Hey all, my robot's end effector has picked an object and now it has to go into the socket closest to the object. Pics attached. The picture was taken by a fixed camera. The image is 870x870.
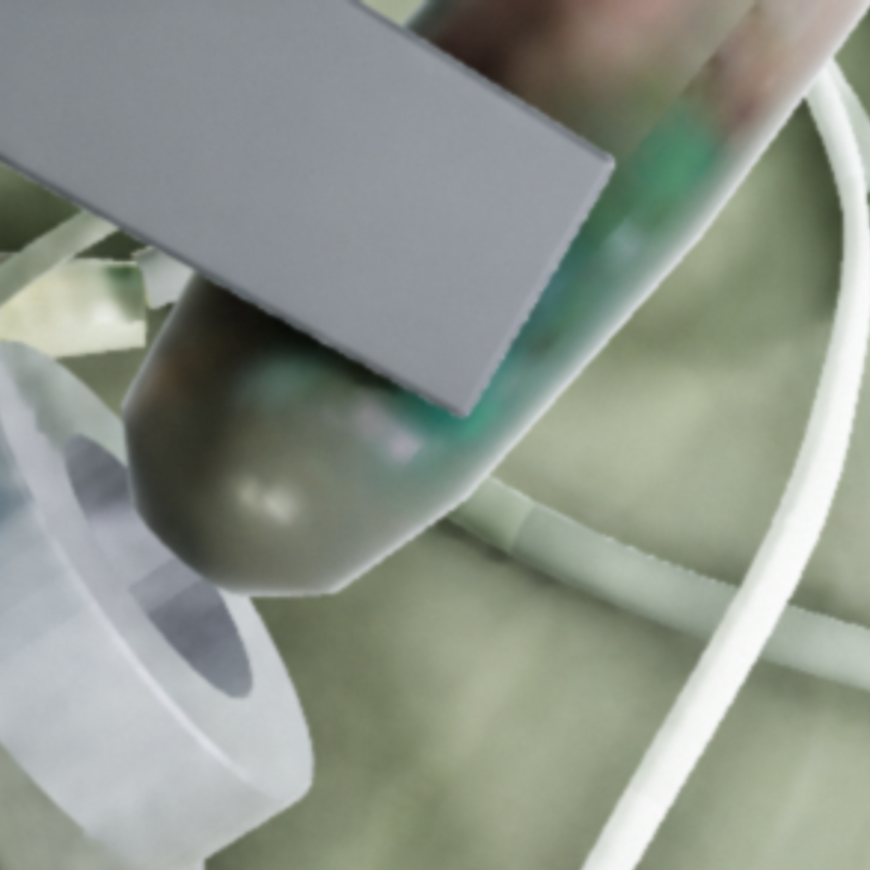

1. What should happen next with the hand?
Swing the object's tail end 15° toward the bottom of the picture and 2° further from the camera, pivoting on its leading end. Move the object 1 mm further from the camera. Then slide it straight in.
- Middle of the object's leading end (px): (183, 552)
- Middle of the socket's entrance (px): (161, 566)
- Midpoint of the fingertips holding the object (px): (497, 252)
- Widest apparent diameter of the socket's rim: 316 px
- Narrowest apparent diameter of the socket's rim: 76 px
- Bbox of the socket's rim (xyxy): [63, 434, 252, 698]
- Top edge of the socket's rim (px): (71, 433)
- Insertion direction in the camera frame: [-0.84, 0.53, 0.16]
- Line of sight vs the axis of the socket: 76°
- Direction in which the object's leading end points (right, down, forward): [-0.67, 0.71, 0.22]
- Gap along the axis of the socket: 3 mm
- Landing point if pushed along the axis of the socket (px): (160, 567)
